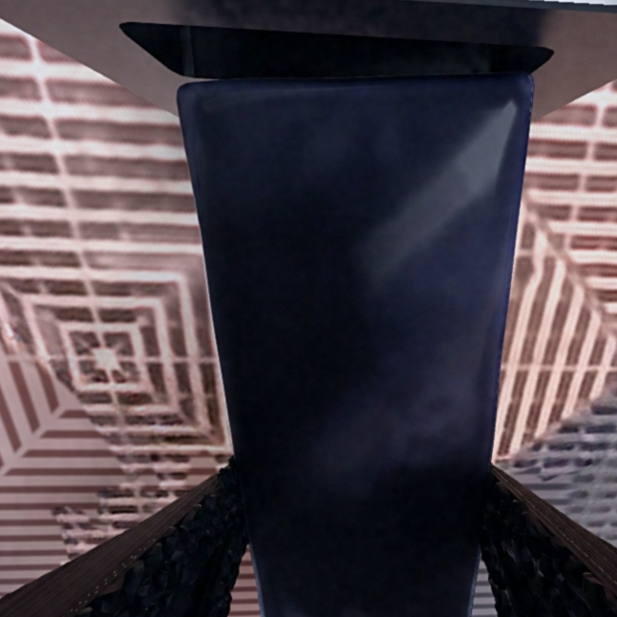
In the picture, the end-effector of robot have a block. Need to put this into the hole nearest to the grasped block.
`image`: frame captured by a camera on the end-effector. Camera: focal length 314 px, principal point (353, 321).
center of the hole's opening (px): (340, 65)
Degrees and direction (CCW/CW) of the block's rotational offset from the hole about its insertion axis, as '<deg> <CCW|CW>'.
2 CCW
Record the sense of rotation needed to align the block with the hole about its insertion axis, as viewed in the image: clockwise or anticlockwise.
clockwise
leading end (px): (351, 86)
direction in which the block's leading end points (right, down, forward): [-0.03, -0.96, -0.29]
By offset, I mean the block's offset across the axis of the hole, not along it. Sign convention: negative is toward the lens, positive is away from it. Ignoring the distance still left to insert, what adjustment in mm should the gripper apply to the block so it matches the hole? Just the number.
-2.4
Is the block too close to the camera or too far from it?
Too far
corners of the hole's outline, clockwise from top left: (106, 20), (564, 48), (502, 96), (179, 77)
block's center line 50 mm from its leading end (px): (357, 329)
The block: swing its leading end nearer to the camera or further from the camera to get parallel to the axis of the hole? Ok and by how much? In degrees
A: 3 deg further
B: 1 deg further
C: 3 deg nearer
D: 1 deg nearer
C
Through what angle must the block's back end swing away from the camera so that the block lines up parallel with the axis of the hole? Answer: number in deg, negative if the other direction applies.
+3
